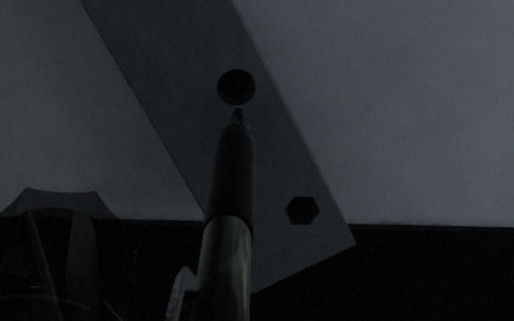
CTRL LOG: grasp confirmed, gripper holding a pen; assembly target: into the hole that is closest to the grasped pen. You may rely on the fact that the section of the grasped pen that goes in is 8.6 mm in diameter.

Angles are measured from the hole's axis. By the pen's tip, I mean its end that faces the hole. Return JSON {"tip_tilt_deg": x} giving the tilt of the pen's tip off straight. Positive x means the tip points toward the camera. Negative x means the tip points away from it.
{"tip_tilt_deg": -7.7}
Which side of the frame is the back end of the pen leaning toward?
Left
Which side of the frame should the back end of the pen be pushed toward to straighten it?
Right
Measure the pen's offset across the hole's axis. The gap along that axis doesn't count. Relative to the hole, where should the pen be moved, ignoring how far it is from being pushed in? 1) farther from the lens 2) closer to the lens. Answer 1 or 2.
2
